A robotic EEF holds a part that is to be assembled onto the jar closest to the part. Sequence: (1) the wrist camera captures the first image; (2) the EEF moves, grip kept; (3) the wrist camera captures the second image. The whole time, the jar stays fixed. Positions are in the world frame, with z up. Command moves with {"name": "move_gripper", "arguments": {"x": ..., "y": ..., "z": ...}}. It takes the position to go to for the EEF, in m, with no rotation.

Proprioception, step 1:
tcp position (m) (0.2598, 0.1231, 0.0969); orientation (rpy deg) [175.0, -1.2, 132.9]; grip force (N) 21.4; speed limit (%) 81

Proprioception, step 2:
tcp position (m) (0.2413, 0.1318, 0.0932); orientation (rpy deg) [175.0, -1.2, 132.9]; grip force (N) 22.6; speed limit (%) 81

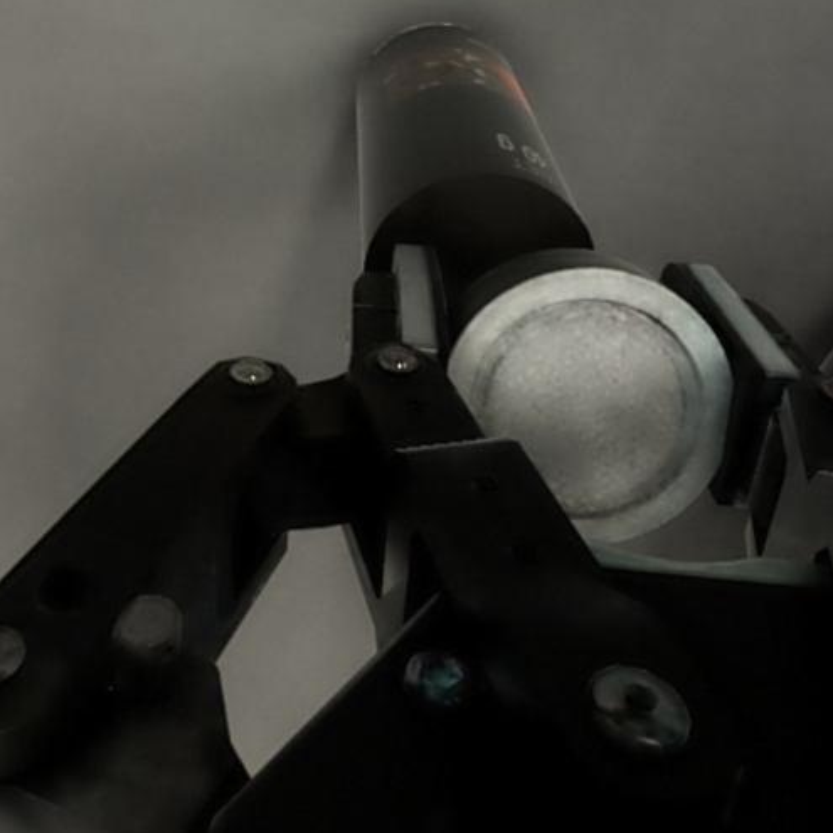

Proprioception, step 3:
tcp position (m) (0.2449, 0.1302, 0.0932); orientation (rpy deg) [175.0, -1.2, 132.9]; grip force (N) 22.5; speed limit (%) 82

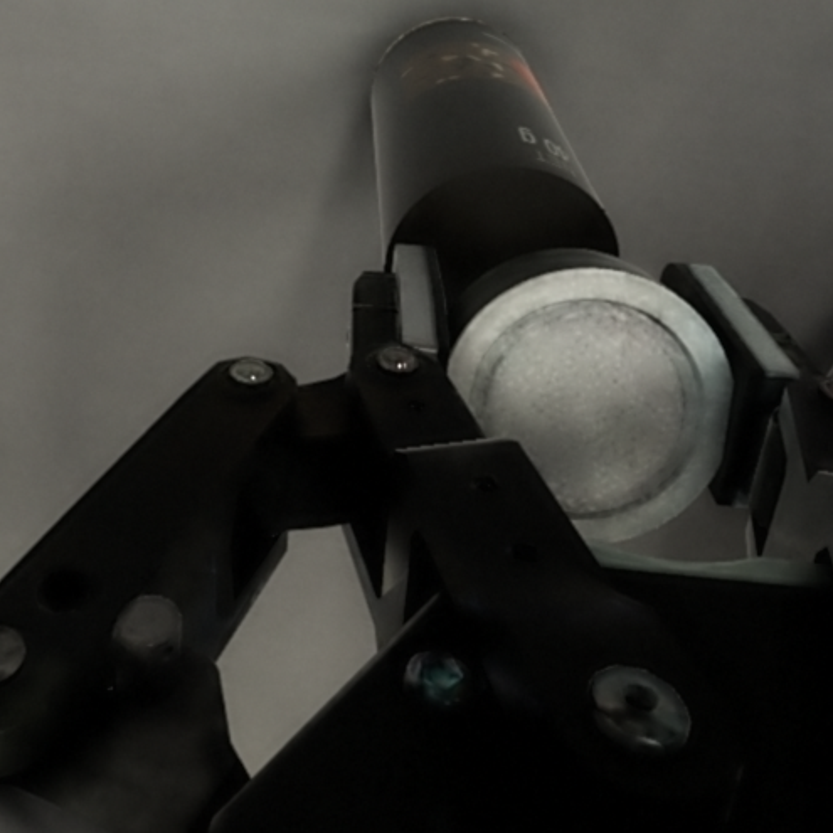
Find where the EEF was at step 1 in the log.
(0.2598, 0.1231, 0.0969)
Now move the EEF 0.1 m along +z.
{"name": "move_gripper", "arguments": {"x": 0.2449, "y": 0.1302, "z": 0.1932}}
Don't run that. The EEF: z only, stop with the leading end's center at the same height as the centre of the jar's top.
{"name": "move_gripper", "arguments": {"x": 0.2449, "y": 0.1302, "z": 0.0673}}
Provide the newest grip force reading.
22.5 N
